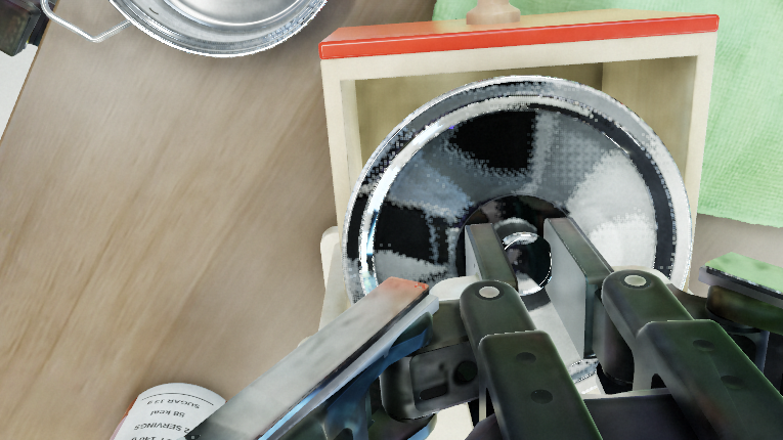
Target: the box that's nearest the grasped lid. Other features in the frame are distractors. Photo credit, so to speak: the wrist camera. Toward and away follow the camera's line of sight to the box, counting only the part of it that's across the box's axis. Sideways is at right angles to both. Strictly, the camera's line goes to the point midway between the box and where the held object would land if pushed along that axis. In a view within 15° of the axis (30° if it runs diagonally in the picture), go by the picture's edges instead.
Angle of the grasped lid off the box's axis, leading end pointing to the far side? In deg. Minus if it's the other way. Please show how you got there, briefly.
Leading end at (514, 251)
10 mm back along its center line: (521, 262)
If it were straight, that would be at (521, 266)
The difference has a component of 3.4 px to the near side
At about 3.29 px/mm, that's 3.4 / 3.29 = 1.0 mm
Its tail end leans asin(1.0 / 10) = 6° that way, so its leading end points to the far side
Answer: 6

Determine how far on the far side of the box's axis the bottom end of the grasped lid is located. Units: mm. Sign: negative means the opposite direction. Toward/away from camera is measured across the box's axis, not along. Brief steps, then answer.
Leading end at (514, 251), box at (517, 247)
Gap along the axis ≈ 18.6 mm
Pushed straight in, it lands at (502, 227)
Its miss has a component of 24.9 px to the near side
Scale that way ≈ 2.86 px/mm
Offset = 24.9 / 2.86 = 8.7 mm
Answer: -8.7
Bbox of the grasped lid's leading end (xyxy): [366, 100, 663, 384]
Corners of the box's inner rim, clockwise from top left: (339, 80), (698, 54), (662, 384), (370, 403)
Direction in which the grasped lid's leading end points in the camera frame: [0.00, -0.25, 0.97]
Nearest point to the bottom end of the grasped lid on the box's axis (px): (530, 273)
